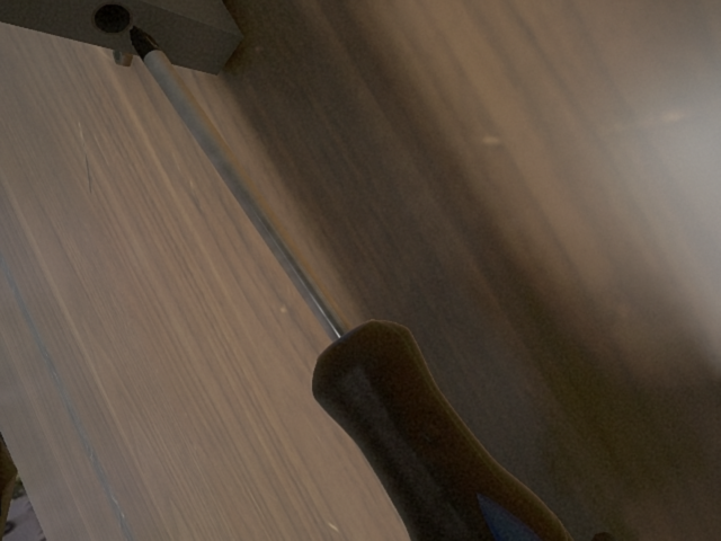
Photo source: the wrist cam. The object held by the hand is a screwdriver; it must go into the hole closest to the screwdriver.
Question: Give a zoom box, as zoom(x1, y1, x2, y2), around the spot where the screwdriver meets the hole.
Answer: zoom(80, 0, 200, 120)
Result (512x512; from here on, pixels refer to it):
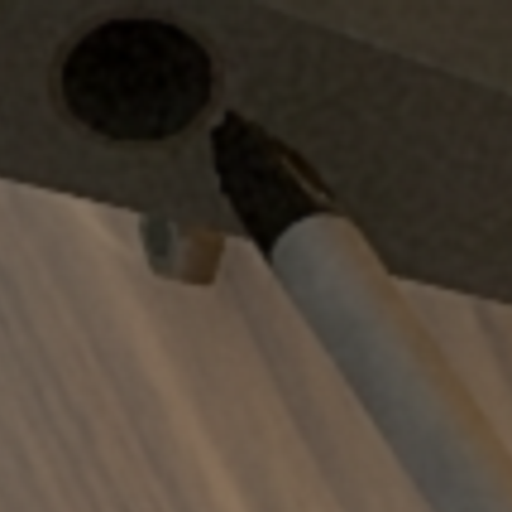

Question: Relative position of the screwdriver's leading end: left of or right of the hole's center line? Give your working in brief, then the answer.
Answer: Leading end at [231, 126], hole at [138, 82]
Gap along the axis ≈ 5.8 mm
Pushed straight in, it lands at [193, 58]
Its miss has a component of 59.6 px right
Scale that way ≈ 15.84 px/mm
Offset = 59.6 / 15.84 = 3.8 mm
=> right

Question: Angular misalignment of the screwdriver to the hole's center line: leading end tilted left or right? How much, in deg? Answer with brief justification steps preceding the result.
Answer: Leading end at [231, 126]
20 mm back along its center line: [389, 361]
If it were straight, that would be at [369, 372]
The difference has a component of 22.8 px right
At about 16.16 px/mm, that's 22.8 / 16.16 = 1.4 mm
Its tail end leans asin(1.4 / 20) = 4° that way, so its leading end points left
=> 4° left

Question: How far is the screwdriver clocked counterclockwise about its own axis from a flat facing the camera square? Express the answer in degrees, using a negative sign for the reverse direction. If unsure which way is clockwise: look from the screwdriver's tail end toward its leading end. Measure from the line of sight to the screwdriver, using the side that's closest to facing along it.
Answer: 24

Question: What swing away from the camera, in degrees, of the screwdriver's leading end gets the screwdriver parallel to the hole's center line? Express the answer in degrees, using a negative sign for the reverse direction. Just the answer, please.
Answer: 0

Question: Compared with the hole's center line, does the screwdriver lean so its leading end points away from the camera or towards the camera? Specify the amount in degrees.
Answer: 0°
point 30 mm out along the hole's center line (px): [344, 452]
